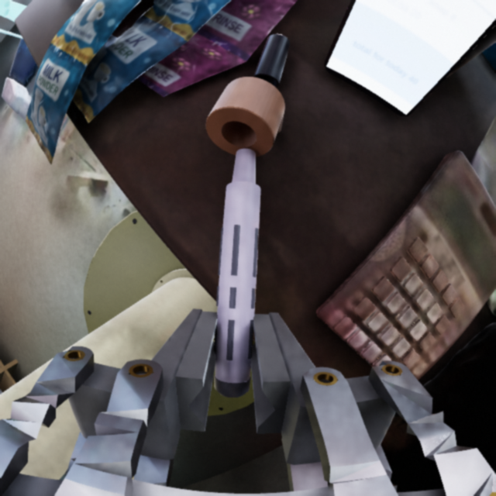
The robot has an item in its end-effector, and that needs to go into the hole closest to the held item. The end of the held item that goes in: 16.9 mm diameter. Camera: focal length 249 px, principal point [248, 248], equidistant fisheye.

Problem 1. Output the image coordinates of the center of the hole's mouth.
[238, 134]
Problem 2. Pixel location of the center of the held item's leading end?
[245, 153]
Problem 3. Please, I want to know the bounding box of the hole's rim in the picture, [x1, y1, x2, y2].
[221, 121, 256, 147]
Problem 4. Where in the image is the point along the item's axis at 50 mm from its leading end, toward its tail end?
[239, 248]
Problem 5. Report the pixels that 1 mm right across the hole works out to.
2.0
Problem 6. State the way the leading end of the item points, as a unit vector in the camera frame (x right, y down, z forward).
[0.06, -0.99, 0.15]
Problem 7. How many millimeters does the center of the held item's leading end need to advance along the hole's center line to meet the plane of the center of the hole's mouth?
1.8 mm
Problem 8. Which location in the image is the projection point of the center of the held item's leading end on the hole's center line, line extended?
[237, 137]
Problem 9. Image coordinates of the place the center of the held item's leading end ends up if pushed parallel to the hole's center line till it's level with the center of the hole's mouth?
[246, 150]
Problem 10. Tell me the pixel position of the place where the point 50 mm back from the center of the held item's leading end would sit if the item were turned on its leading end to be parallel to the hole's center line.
[213, 239]
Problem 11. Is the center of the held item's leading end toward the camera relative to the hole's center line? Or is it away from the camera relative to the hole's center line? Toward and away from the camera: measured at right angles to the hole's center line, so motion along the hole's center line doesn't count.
Away
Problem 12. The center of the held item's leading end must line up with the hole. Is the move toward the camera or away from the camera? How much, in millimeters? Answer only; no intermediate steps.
Toward, 9.7 mm
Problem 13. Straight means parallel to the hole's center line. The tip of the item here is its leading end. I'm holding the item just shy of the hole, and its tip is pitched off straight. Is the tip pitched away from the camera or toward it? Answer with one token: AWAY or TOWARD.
TOWARD
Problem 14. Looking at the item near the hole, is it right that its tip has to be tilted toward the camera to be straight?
No
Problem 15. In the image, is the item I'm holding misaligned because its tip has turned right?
No
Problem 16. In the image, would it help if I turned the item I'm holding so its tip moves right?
Yes
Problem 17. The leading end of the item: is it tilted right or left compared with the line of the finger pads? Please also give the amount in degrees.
Right, 1 degree
